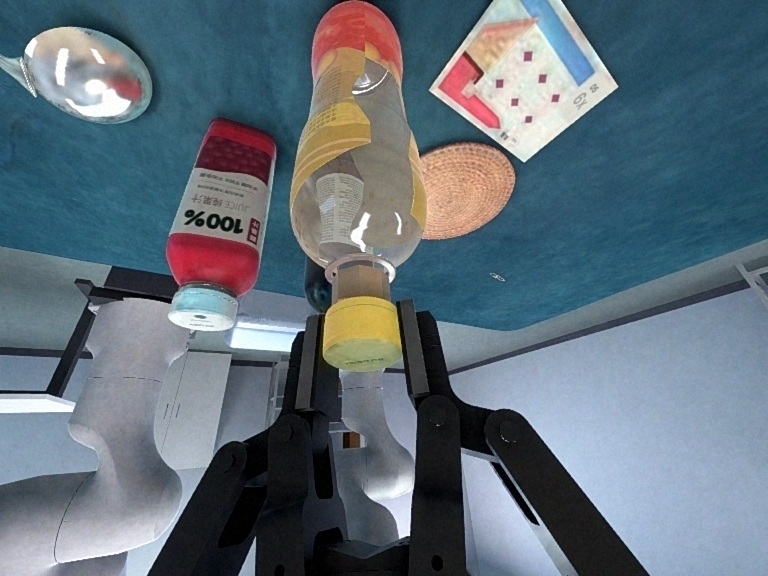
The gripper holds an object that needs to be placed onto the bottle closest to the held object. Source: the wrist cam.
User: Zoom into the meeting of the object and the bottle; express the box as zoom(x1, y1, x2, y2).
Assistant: zoom(300, 270, 430, 400)
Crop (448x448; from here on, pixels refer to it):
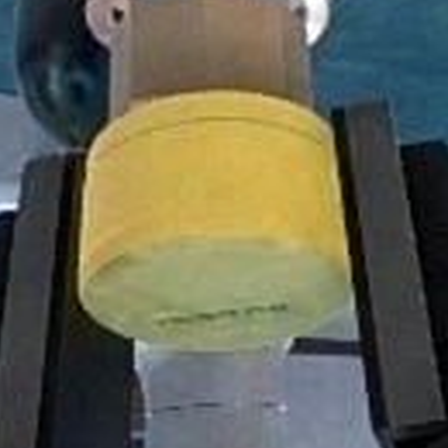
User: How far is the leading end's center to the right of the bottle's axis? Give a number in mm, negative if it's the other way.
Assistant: 1
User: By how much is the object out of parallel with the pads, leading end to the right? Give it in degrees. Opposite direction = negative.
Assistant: 0
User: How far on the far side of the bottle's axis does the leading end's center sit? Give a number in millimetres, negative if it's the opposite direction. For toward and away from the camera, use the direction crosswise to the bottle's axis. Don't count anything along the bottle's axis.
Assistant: -2
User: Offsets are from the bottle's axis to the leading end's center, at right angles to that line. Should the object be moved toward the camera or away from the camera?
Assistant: away from the camera
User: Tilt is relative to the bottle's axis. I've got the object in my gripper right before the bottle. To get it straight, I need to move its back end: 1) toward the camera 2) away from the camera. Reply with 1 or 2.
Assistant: 2
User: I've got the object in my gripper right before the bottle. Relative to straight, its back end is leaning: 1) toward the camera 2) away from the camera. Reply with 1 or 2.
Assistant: 1
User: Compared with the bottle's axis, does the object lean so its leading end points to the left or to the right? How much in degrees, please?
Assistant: 0°
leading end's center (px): (217, 164)
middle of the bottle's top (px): (211, 130)
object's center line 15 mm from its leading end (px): (220, 282)
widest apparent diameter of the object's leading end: 256 px
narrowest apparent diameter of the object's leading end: 137 px
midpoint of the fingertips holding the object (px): (226, 209)
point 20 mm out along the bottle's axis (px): (215, 293)
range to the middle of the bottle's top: 12.0 cm
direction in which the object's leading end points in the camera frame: [-0.06, -0.79, 0.61]
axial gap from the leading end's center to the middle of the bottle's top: 5 mm
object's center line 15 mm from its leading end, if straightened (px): (220, 290)
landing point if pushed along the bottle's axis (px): (216, 124)
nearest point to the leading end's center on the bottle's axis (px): (212, 170)
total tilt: 10°
